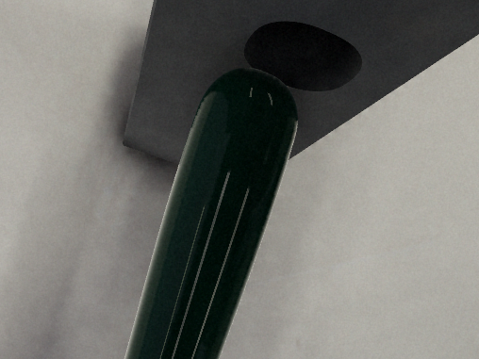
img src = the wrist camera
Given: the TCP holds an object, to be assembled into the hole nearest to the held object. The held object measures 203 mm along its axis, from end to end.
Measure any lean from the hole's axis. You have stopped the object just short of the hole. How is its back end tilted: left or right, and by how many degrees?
Left, 3°

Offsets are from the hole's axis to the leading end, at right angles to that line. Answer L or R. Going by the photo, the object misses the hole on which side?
L

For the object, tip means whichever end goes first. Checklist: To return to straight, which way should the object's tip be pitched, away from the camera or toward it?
The tip should be pitched 3° away from the camera.

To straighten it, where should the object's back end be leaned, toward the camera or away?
It should be leaned toward the camera.

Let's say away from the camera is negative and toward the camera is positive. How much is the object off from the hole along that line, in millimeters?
-1.2 mm
